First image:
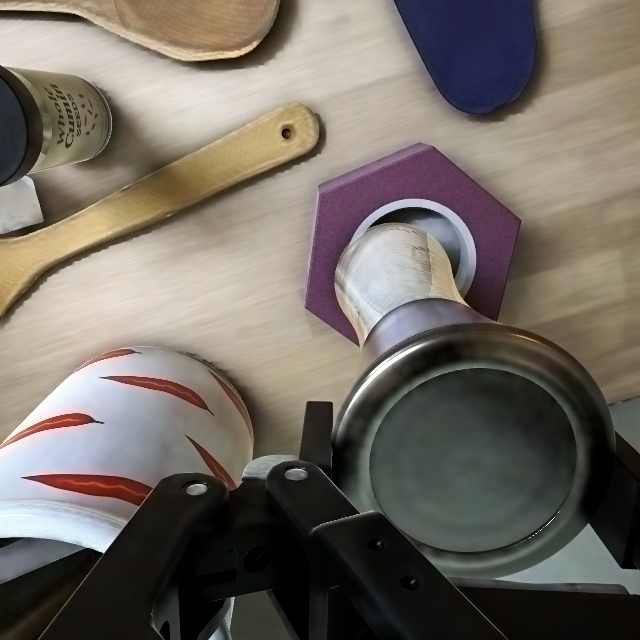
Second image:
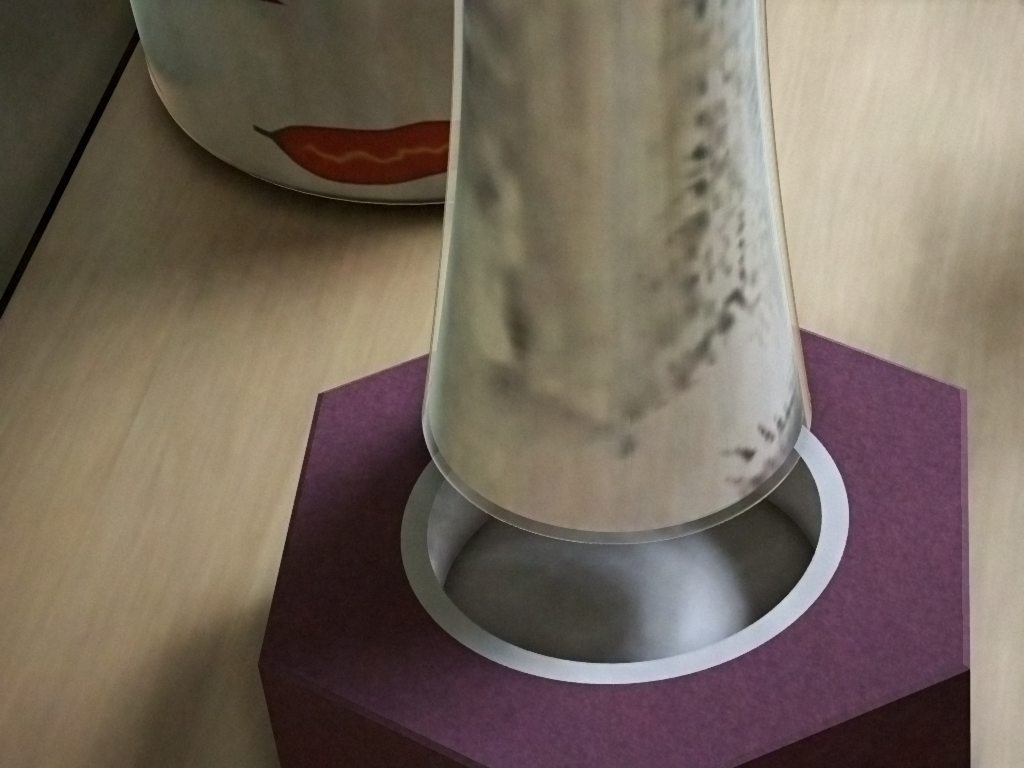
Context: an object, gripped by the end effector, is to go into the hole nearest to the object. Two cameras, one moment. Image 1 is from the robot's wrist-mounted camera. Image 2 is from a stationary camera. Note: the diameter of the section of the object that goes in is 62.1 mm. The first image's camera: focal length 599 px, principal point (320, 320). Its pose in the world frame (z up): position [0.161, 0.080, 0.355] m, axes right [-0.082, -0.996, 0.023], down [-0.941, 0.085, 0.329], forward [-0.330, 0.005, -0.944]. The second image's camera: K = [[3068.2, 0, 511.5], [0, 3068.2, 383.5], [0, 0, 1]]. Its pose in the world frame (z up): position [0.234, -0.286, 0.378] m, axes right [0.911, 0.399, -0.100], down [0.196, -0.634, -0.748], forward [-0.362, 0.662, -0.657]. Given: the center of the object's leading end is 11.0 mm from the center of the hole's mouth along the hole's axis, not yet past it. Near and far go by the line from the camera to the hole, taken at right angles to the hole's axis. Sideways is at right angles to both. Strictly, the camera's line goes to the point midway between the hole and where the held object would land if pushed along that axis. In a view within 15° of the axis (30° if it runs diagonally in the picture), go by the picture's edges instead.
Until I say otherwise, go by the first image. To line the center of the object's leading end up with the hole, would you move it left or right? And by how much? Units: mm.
right, 12.5 mm
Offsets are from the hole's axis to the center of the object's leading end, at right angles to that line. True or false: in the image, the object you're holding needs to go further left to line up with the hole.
False
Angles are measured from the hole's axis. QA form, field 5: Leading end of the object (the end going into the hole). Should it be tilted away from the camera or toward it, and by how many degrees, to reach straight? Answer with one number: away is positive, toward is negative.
-3.8°
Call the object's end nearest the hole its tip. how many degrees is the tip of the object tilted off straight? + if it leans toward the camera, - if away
-3.8°
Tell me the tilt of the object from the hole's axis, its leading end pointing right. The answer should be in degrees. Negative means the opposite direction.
0.7
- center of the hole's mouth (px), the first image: (411, 265)
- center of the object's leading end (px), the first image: (393, 281)
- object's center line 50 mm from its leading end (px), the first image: (403, 305)
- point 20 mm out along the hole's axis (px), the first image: (417, 274)
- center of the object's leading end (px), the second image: (616, 415)
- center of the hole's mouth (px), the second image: (623, 520)
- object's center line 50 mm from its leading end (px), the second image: (611, 162)
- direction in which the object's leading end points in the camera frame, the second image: [0.03, 0.76, 0.65]
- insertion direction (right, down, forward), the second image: [0.10, 0.75, 0.66]
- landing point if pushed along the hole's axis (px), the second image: (621, 466)
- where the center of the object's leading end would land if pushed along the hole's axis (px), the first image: (390, 275)
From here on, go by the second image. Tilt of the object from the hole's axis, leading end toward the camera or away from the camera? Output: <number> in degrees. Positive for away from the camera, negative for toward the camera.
-0.8
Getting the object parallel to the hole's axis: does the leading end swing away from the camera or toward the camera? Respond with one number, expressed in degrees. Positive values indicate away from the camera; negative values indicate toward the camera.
0.8
